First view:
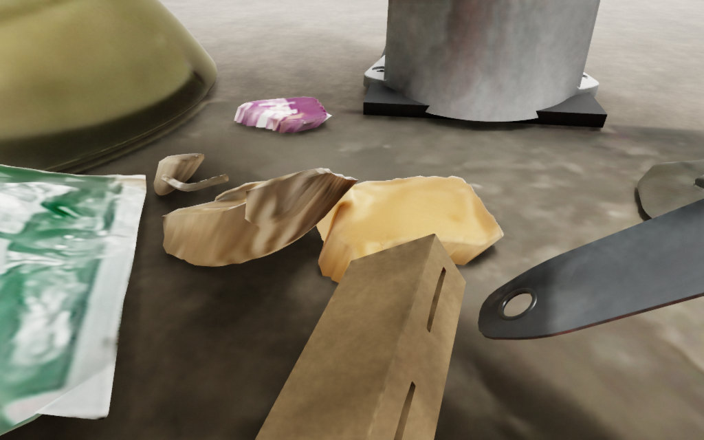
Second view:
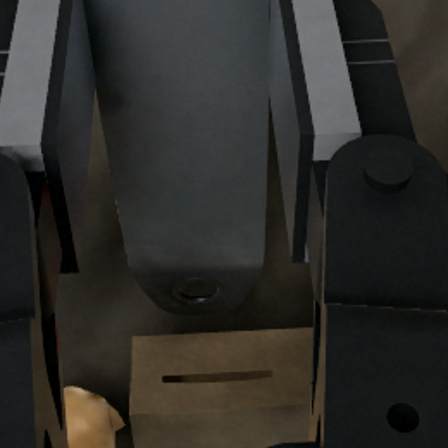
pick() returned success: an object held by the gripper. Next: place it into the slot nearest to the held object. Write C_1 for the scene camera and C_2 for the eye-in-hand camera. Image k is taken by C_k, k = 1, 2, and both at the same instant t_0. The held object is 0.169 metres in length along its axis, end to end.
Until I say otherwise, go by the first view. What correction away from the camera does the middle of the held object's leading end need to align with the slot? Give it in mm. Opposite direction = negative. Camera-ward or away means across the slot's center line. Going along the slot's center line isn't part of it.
-10.2

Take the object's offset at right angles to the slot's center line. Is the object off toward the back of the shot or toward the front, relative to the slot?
Toward the back

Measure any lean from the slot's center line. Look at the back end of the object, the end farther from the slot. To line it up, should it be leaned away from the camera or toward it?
Away

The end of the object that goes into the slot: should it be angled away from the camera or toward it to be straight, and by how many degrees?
Toward the camera, 5°

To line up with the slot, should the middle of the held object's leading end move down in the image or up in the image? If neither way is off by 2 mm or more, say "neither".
Up

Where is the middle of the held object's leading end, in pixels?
x=479, y=318

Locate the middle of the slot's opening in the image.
x=436, y=296

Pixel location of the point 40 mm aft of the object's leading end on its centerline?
x=646, y=261

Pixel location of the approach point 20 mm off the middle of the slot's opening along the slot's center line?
x=514, y=278

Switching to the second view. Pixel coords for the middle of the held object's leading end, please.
x=200, y=313

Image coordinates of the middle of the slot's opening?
x=217, y=377

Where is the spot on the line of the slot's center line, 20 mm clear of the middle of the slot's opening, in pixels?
x=215, y=320

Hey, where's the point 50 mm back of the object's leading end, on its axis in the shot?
x=190, y=177

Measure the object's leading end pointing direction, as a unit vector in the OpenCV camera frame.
[-0.01, 0.59, 0.81]

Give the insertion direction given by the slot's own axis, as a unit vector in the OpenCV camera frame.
[-0.01, 0.70, 0.71]

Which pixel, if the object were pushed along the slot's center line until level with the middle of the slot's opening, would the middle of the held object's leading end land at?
x=201, y=328

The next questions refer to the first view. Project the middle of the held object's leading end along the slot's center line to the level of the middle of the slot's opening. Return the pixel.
x=460, y=321

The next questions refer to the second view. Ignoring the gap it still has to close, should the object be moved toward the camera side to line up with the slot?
Yes
